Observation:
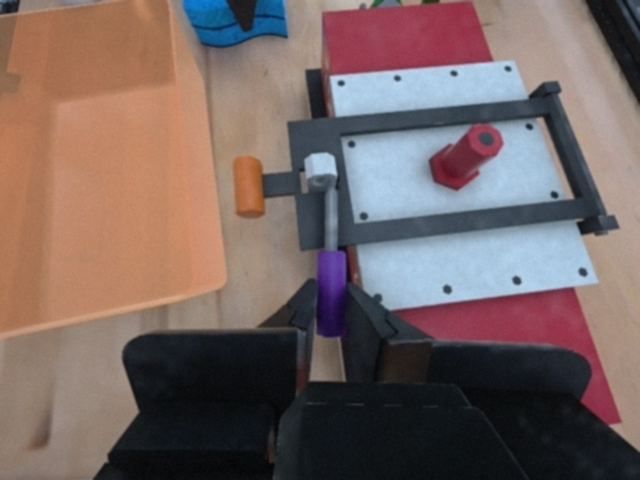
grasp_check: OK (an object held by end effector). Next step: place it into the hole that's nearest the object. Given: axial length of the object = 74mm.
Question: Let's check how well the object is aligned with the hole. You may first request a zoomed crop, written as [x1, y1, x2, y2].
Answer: [280, 160, 390, 270]
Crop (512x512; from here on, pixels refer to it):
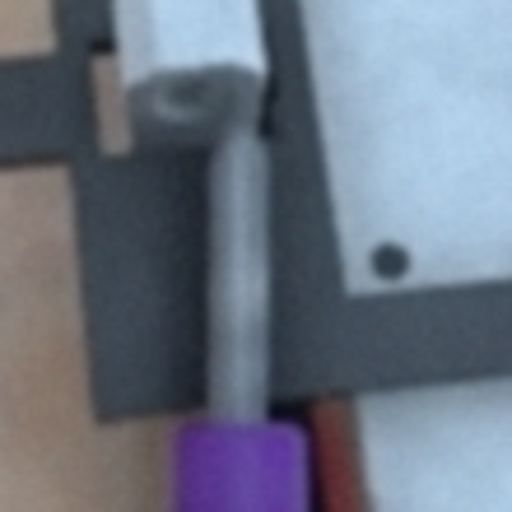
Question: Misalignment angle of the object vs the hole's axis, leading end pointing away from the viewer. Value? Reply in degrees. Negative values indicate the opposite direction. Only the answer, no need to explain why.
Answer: -3
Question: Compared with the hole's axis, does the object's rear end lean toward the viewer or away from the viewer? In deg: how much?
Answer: 3° away
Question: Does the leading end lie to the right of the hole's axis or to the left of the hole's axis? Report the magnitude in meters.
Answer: 0.0047 m right
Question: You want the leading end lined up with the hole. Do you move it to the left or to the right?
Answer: left
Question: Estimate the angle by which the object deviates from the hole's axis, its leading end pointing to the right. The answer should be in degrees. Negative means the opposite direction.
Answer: 8
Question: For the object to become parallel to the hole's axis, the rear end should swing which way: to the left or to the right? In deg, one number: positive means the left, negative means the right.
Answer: -8
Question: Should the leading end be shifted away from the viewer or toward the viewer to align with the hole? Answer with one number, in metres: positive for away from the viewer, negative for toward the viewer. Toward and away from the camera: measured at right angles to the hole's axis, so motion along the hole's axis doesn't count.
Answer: 0.0017
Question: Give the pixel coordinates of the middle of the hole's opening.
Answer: [194, 100]
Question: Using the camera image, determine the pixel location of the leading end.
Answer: [239, 125]
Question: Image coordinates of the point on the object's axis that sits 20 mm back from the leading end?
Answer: [238, 299]
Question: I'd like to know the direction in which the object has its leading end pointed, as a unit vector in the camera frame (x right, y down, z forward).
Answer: [0.01, -0.99, 0.13]
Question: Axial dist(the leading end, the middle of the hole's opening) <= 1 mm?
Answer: no
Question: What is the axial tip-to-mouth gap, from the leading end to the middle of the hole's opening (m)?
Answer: 0.0047
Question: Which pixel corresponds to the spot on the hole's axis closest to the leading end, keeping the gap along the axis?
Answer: [199, 138]
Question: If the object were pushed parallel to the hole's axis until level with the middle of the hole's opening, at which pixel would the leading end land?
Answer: [234, 87]
